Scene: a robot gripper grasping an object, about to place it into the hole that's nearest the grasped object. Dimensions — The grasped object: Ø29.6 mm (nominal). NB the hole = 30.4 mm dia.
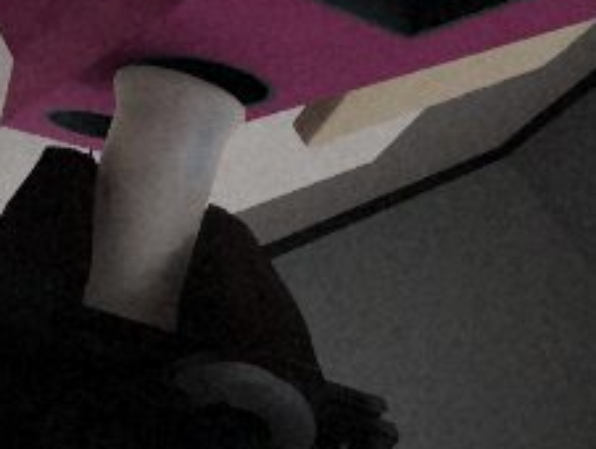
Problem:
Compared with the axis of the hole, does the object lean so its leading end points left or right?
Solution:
right

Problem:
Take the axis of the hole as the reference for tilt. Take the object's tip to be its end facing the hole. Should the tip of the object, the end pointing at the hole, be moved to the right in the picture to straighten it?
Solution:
No

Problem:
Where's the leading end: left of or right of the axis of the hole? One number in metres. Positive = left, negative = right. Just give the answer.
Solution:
0.0035

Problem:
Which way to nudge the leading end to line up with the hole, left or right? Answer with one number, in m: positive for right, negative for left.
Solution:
0.0035

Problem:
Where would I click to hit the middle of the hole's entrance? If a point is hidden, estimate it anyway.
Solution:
(199, 83)

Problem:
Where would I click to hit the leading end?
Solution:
(181, 93)

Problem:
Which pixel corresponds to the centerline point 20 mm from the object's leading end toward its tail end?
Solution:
(154, 179)

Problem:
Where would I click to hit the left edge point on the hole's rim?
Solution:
(131, 71)

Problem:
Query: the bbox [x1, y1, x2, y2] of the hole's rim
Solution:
[131, 57, 268, 106]

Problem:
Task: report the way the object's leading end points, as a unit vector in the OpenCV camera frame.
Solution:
[0.29, -0.94, 0.19]

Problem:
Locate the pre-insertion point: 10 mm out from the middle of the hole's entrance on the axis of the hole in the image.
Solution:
(192, 127)

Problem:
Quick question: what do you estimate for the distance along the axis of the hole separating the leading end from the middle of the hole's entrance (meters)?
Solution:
0.0028

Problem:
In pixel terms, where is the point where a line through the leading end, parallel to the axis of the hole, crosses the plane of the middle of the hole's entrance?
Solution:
(183, 81)
